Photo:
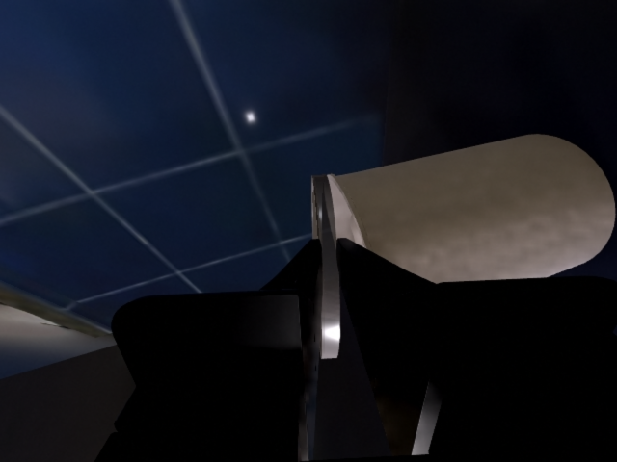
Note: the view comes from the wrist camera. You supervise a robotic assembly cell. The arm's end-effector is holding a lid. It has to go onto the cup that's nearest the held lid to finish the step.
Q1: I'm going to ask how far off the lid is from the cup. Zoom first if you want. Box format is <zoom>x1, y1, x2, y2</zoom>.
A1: <zoom>150, 100, 510, 460</zoom>
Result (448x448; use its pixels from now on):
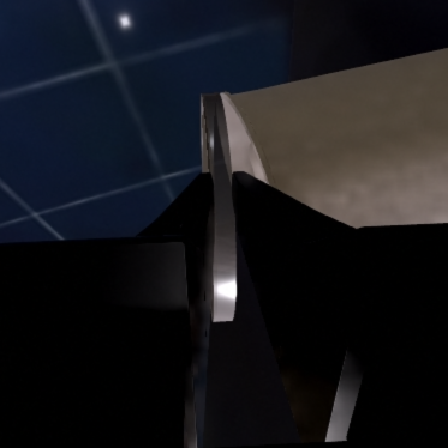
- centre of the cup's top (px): (247, 195)
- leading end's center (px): (221, 201)
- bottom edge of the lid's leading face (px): (228, 315)
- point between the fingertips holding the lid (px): (219, 186)
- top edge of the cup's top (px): (216, 99)
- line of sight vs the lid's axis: 85.6°
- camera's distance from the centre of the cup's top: 17.4 cm
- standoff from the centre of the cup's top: 14.1 mm
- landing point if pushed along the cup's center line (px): (246, 194)
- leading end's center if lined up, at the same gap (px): (222, 203)
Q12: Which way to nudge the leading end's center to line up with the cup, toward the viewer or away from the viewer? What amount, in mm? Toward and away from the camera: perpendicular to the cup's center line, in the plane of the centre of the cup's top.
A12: Unclear from this view: somewhere between 15.0 mm toward and 3.0 mm away. A closer look or another angle would help.
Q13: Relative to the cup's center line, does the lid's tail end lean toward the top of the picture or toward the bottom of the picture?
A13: up
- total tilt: 13.7°
